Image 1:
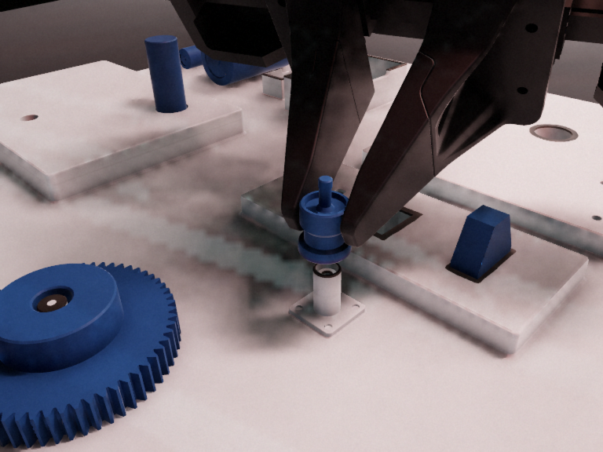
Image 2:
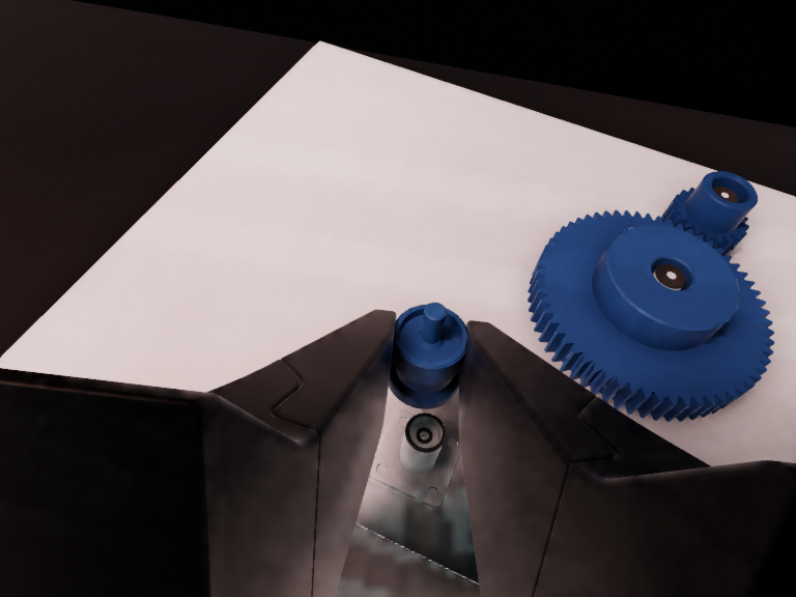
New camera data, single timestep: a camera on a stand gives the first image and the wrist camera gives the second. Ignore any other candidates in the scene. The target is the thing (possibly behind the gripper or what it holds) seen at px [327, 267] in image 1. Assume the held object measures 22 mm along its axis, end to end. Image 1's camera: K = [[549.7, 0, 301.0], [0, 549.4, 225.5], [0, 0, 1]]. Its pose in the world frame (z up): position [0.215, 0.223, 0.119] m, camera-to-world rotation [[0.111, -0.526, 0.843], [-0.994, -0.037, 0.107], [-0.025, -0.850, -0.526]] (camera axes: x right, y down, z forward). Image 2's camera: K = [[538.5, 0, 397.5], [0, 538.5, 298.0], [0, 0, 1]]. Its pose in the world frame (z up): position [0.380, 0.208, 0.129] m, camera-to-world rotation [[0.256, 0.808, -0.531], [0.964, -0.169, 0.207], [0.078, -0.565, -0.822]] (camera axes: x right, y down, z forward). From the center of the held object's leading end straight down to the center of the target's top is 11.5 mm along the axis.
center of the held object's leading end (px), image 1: (324, 248)
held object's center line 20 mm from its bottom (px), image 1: (325, 185)
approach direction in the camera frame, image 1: [0.03, 0.85, 0.53]
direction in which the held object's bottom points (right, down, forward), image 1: [0.02, 0.82, 0.57]
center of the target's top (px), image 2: (425, 431)
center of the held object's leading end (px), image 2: (423, 375)
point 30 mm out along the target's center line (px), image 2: (448, 363)
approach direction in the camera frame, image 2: [-0.08, 0.56, 0.82]
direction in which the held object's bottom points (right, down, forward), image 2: [-0.05, 0.60, 0.80]
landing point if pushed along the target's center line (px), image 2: (417, 400)
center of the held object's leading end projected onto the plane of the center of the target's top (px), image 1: (324, 282)
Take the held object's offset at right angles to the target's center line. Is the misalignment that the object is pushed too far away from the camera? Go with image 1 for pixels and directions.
No
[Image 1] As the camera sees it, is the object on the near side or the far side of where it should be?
the near side
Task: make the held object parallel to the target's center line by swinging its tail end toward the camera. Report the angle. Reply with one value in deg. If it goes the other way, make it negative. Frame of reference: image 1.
-3
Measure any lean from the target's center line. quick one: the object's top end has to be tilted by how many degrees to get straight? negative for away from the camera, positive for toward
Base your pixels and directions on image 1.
-3°
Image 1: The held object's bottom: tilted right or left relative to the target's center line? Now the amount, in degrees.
left, 1°
